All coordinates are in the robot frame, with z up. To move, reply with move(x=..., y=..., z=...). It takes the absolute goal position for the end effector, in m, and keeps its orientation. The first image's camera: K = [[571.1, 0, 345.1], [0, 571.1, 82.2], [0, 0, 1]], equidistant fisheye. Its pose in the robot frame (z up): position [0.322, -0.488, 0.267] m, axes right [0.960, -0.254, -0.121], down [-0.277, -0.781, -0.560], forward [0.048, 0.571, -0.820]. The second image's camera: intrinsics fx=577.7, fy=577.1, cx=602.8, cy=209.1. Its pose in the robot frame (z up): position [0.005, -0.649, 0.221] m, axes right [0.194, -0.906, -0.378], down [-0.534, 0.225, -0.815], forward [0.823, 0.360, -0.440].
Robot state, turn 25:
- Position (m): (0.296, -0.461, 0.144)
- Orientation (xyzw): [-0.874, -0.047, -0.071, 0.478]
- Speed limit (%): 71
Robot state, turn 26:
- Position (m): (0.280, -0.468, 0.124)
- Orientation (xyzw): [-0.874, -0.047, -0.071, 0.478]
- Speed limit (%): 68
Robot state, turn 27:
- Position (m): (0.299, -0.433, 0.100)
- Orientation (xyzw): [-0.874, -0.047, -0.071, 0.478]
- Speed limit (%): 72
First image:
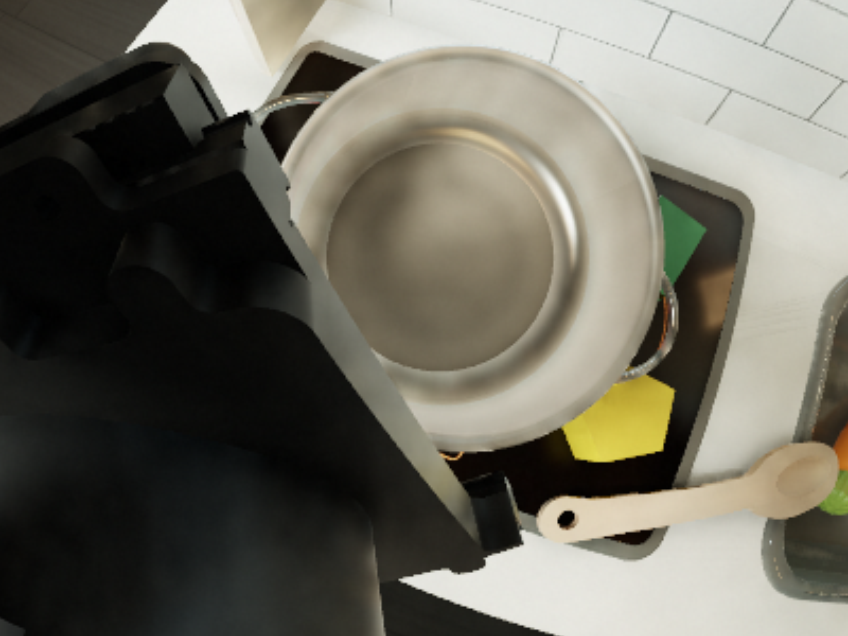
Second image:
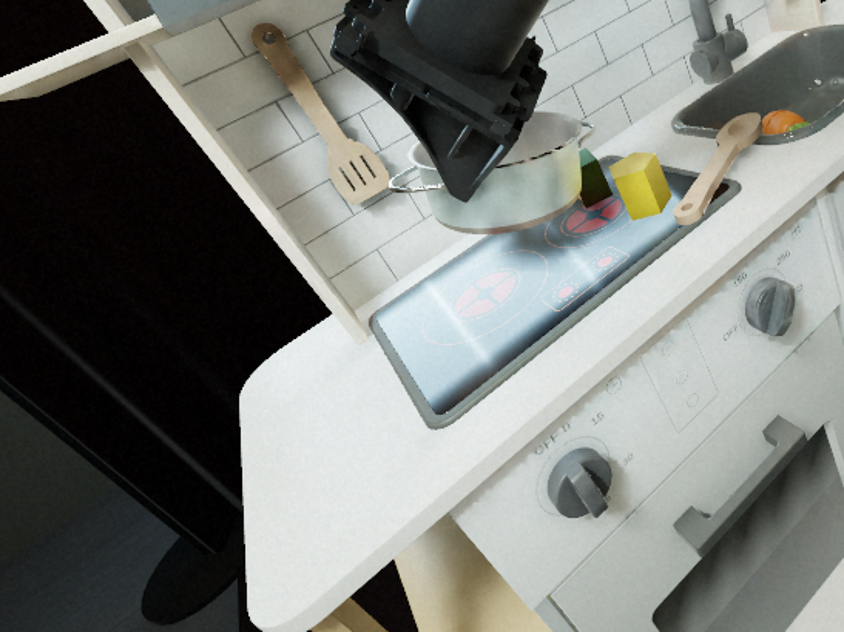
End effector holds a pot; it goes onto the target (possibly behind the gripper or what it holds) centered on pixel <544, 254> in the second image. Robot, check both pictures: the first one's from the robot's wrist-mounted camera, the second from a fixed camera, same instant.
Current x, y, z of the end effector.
(0.299, -0.433, 0.100)

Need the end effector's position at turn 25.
(0.296, -0.461, 0.144)
